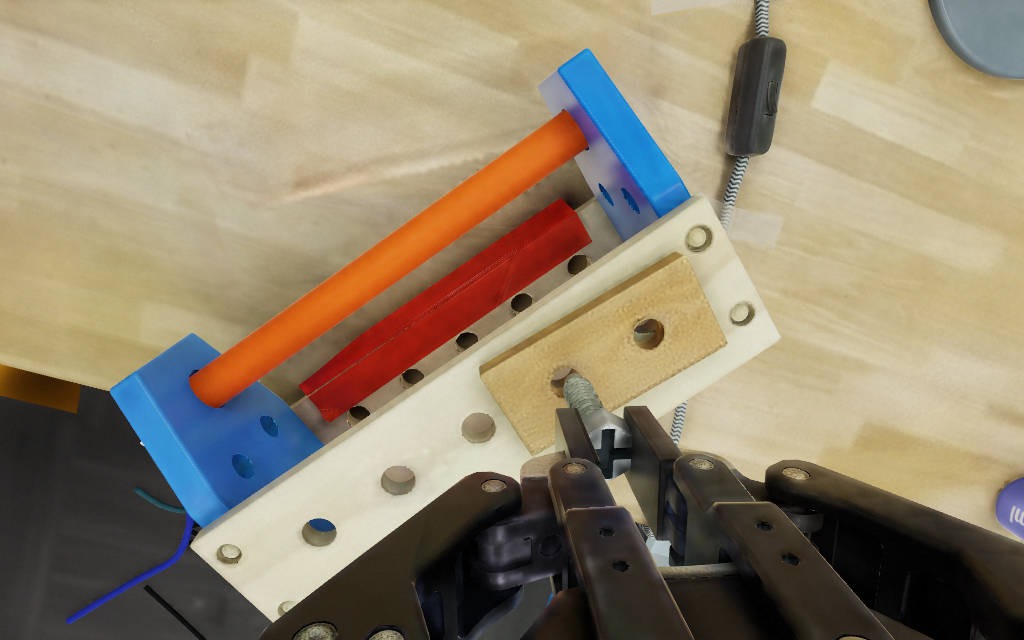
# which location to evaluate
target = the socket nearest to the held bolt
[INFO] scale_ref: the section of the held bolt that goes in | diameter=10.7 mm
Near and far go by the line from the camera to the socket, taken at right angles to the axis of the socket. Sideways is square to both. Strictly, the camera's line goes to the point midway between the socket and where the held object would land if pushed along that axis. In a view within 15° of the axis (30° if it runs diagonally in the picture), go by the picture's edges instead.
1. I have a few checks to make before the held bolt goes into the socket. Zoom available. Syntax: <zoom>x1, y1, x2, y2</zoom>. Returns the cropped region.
<zoom>520, 330, 620, 430</zoom>
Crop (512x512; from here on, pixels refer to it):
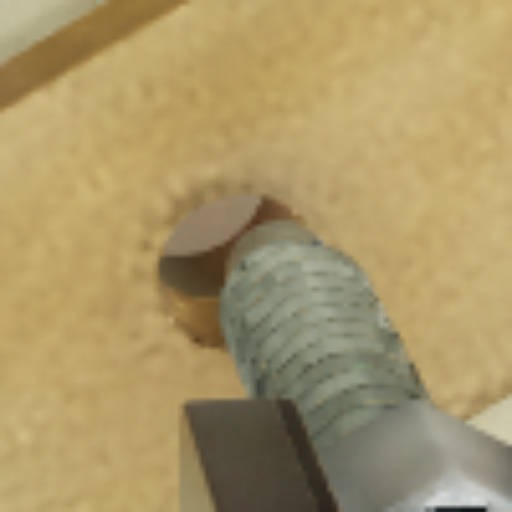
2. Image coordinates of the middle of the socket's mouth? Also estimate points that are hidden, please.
(238, 272)
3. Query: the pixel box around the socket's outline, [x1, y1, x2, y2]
[158, 196, 318, 347]
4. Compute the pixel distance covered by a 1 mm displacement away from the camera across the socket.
12.1
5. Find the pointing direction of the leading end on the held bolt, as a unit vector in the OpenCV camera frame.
[-0.08, -0.30, 0.95]
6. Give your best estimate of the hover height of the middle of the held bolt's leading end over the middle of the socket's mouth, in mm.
5
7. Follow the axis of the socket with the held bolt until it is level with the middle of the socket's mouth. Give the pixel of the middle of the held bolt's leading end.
(260, 235)
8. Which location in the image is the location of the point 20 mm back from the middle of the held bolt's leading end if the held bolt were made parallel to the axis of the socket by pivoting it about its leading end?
(339, 380)
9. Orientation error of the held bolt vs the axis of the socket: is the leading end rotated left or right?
Right
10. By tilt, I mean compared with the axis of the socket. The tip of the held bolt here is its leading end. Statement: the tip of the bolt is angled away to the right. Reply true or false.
true
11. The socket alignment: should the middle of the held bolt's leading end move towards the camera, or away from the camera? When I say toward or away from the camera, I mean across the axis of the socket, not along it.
Away
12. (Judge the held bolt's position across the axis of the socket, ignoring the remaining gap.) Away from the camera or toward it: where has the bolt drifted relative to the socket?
Toward it
